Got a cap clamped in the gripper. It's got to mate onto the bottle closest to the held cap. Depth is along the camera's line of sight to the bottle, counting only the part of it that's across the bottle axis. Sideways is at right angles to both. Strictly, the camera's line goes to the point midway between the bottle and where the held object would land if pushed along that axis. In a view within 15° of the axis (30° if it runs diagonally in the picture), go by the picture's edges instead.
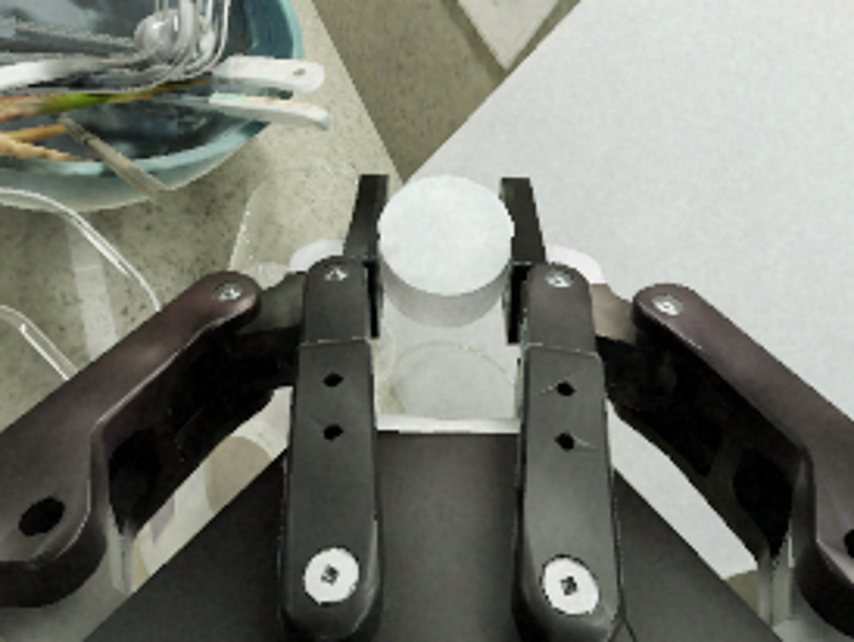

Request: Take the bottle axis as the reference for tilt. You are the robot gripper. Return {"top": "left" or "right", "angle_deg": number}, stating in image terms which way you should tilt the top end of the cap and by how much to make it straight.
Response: {"top": "right", "angle_deg": 17}
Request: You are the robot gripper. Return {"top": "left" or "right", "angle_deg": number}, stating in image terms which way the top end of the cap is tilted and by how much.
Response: {"top": "left", "angle_deg": 17}
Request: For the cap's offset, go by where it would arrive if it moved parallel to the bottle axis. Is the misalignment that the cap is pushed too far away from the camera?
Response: Yes
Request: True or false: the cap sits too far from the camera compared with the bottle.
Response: True
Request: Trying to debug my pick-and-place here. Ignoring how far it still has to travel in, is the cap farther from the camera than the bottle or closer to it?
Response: Farther
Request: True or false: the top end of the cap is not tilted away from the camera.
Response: True
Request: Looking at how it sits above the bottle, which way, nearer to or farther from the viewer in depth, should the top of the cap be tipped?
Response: Away from the viewer
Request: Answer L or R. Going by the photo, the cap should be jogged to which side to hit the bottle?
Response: L
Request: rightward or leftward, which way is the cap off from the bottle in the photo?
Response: rightward
